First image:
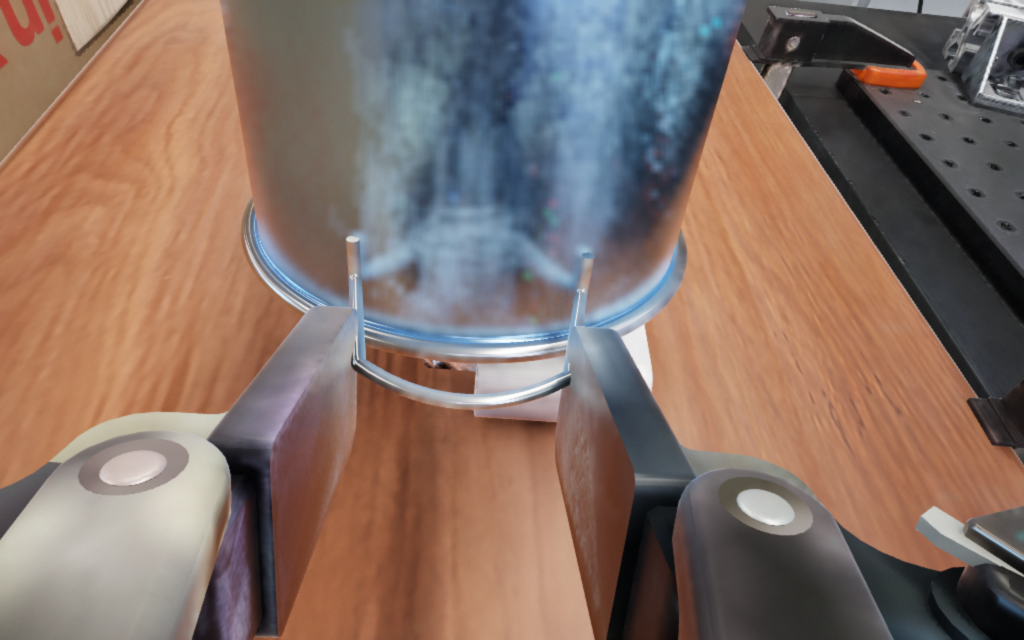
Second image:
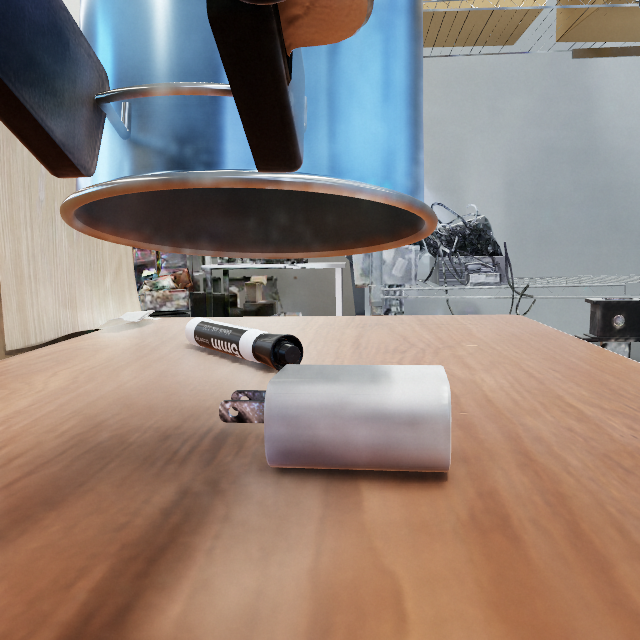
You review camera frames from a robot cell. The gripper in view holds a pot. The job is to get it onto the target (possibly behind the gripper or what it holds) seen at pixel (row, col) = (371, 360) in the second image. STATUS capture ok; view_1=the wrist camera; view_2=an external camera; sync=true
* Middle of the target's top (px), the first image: [565, 328]
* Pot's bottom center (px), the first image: [471, 221]
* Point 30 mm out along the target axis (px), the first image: [584, 246]
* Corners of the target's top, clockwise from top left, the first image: [482, 284], [642, 297], [656, 377], [476, 363]
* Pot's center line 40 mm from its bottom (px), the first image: [484, 35]
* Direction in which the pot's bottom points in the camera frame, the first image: [-0.10, 0.79, 0.61]
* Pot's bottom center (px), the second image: [254, 232]
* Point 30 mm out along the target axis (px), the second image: [359, 263]
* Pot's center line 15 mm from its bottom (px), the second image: [255, 177]
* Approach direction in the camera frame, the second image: [0.01, 0.99, 0.10]
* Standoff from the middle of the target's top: 39 mm
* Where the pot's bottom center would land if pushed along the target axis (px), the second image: [258, 374]
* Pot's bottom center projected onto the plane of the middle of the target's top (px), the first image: [464, 334]
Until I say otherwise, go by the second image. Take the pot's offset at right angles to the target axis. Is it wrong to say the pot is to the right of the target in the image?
Yes
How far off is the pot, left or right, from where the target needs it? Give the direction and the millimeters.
28 mm left
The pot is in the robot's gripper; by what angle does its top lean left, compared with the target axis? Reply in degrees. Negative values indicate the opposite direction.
-1
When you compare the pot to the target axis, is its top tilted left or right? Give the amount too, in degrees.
Right, 1°
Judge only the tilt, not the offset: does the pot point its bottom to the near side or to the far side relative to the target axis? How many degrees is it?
Near side, 9°
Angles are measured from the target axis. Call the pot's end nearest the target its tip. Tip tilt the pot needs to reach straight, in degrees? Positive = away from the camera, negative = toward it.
+9°
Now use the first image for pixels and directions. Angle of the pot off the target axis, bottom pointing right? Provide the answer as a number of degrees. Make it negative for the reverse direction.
+1
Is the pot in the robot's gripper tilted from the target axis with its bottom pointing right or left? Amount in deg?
Right, 1°
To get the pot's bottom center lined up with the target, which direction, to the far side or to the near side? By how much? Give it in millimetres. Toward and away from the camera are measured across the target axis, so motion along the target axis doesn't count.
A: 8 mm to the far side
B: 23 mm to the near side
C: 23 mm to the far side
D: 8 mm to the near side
A
